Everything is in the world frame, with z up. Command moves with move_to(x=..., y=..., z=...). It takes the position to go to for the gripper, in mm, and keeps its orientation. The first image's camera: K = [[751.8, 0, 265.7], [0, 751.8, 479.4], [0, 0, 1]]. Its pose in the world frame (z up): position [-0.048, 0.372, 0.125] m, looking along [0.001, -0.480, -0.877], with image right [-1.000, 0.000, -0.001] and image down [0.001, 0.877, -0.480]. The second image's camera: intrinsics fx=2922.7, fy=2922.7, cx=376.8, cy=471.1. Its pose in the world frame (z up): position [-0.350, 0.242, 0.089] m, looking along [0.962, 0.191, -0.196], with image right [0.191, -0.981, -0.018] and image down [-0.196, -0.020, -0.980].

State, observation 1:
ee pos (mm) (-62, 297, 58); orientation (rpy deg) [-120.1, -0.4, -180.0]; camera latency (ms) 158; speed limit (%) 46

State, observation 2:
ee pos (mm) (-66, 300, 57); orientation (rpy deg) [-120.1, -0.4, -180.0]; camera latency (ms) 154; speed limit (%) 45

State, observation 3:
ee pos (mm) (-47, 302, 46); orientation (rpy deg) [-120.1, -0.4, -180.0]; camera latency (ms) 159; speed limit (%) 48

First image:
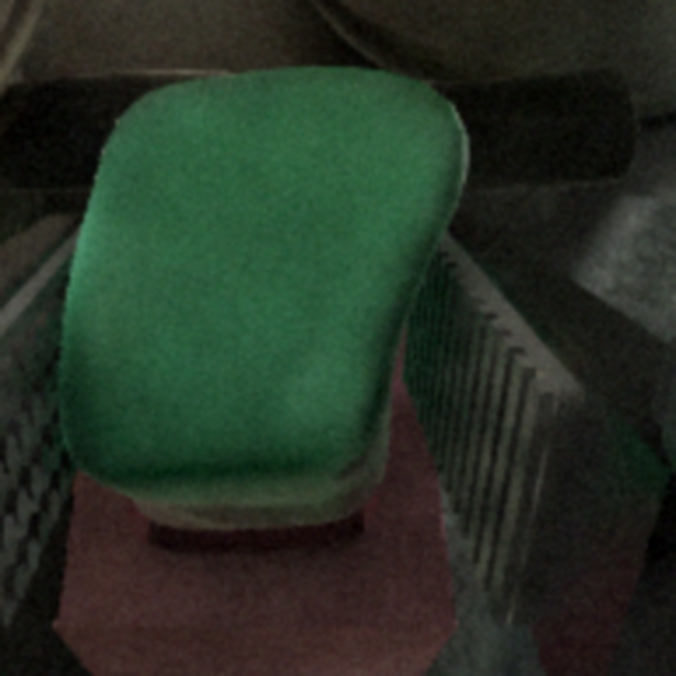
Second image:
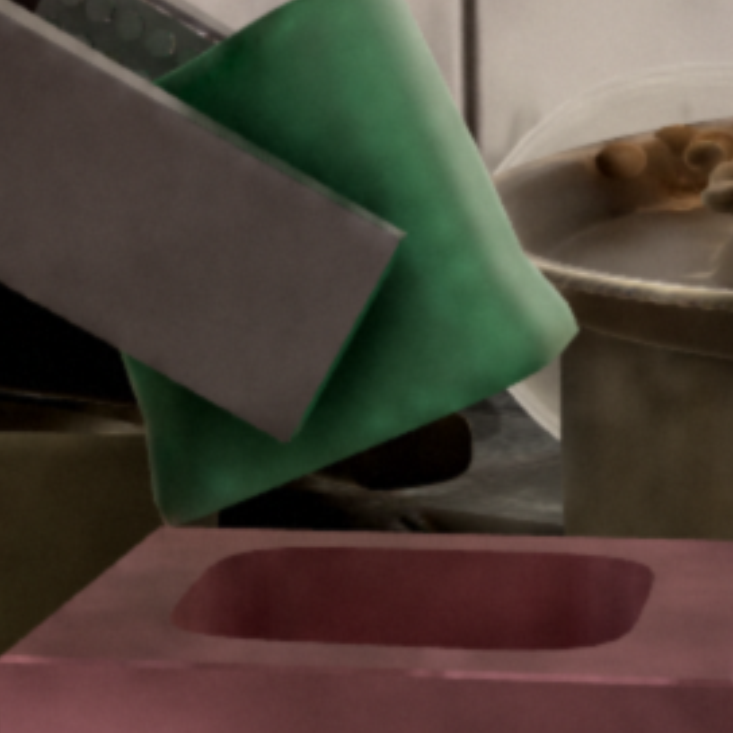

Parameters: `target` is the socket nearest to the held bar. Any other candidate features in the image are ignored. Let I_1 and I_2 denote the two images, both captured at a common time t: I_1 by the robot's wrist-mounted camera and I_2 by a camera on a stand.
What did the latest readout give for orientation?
[-120.1, -0.4, -180.0]
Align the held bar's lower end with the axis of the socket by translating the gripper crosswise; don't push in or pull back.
move_to(x=-46, y=298, z=46)
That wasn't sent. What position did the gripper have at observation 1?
(-62, 297, 58)
